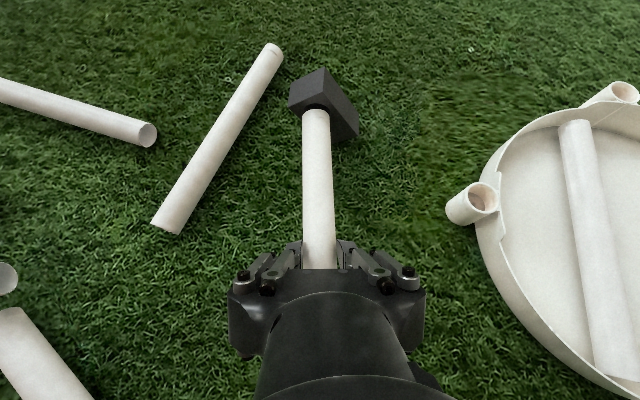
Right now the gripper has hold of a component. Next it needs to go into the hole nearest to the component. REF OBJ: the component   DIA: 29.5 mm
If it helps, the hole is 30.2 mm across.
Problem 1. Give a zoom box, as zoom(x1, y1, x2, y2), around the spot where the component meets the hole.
zoom(230, 80, 370, 220)
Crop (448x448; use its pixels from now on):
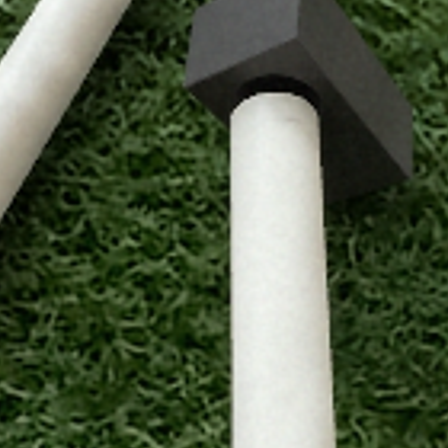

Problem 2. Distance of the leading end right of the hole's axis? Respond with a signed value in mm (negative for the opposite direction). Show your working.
Leading end at [274, 121], hole at [277, 106]
Gap along the axis ≈ 4.2 mm
Pushed straight in, it lands at [275, 111]
Its miss has a component of 1.6 px left
Scale that way ≈ 2.94 px/mm
Offset = 1.6 / 2.94 = 0.5 mm
So: -0.5

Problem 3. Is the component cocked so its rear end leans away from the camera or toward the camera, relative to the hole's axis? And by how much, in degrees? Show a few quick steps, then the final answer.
If it were straight, the component would be seen about 51° from end-on
It's seen about 51° from end-on
Its rear end leans 51 - 51 = 0°
So: 0°

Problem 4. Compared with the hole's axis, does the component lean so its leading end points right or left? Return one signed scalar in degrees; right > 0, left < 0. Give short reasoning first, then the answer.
Leading end at [274, 121]
50 mm back along its center line: [278, 250]
If it were straight, that would be at [262, 250]
The difference has a component of 15.5 px right
At about 3.14 px/mm, that's 15.5 / 3.14 = 4.9 mm
Its rear end leans asin(4.9 / 50) = 6° that way, so its leading end points left
So: -6

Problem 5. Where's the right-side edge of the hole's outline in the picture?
[321, 111]

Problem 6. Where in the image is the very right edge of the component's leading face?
[317, 122]

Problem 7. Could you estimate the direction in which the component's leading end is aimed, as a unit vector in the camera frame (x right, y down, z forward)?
[-0.03, -0.93, 0.36]
